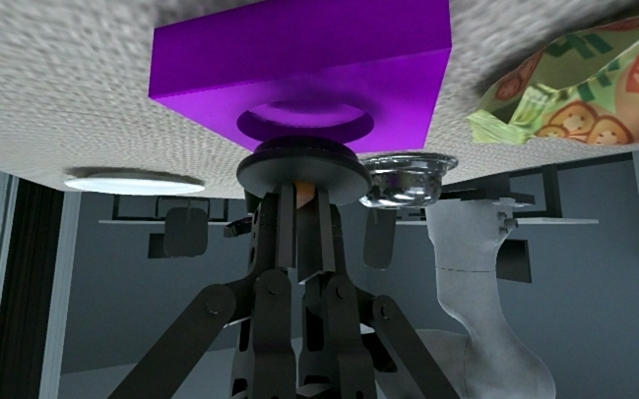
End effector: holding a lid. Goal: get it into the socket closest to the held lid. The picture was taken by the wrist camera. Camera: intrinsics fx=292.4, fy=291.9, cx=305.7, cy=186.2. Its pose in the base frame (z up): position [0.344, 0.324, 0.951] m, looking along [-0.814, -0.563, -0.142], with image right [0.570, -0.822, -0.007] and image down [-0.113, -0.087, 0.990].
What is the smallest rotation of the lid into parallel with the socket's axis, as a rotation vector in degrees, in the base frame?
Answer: [10, -8, 0]
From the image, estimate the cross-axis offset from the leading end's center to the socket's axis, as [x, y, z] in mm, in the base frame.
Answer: [0.5, 0.6, 0.0]
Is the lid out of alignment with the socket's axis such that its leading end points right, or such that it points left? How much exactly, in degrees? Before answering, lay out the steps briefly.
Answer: Leading end at (305, 161)
10 mm back along its center line: (304, 182)
If it were straight, that would be at (305, 183)
The difference has a component of 1.5 px left
At about 2.22 px/mm, that's 1.5 / 2.22 = 0.7 mm
Its back end leans asin(0.7 / 10) = 4° that way, so its leading end points right
So: 4 degrees right
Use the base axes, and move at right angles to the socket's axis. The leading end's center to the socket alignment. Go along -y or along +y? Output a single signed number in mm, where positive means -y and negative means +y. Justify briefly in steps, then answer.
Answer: Move right ≈ -0.2 mm, along [0.57, -0.82, 0.00]
Move to the far side ≈ -0.8 mm, along [-0.82, -0.57, 0.00]
y: -0.2 × -0.82 + -0.8 × -0.57 = 0.6 mm
So: -0.6
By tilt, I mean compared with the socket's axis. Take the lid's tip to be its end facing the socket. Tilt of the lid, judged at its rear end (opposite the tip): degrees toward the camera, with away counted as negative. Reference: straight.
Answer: 13°
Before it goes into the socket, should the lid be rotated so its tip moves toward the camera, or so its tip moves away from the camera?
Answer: It should be rotated so its tip moves toward the camera.
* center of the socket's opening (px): (305, 129)
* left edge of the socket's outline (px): (238, 128)
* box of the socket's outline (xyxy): [236, 99, 373, 147]
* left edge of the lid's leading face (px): (253, 158)
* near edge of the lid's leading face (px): (306, 134)
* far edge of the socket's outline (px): (305, 147)
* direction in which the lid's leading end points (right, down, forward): [0.07, -0.93, 0.36]
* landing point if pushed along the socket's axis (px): (305, 129)
